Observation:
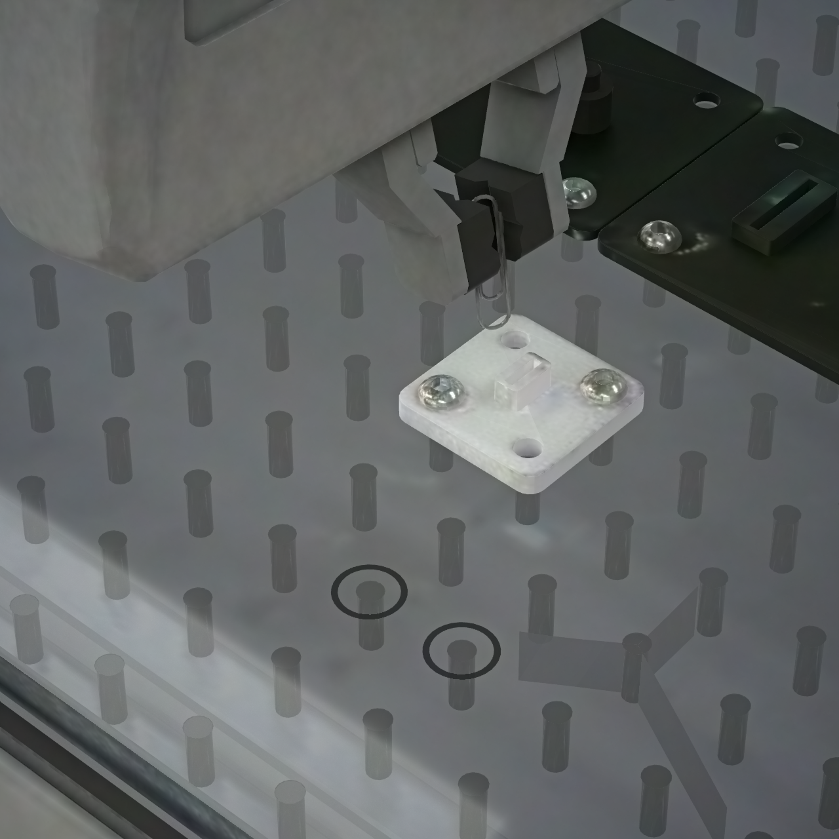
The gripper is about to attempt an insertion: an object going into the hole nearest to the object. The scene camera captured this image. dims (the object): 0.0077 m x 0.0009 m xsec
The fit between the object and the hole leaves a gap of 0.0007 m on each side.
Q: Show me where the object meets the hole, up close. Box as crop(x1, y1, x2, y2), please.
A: crop(430, 240, 600, 410)
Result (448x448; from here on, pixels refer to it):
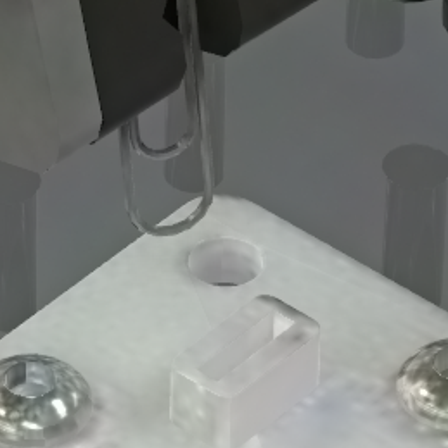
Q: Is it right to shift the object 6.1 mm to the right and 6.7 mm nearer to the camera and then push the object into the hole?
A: Not yet. Swing the object's top 5 deg to the right and 5 deg nearer to the camera, pivoting on its bottom. Roll it 30 deg anticlockwise, as seen from its top. Then make that move, and guide it straight in.
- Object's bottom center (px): (173, 234)
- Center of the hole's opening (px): (246, 344)
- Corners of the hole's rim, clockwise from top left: (196, 367), (273, 309), (295, 321), (217, 380)
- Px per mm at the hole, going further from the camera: 8.1
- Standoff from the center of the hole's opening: 5.9 mm
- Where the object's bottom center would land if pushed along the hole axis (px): (172, 288)
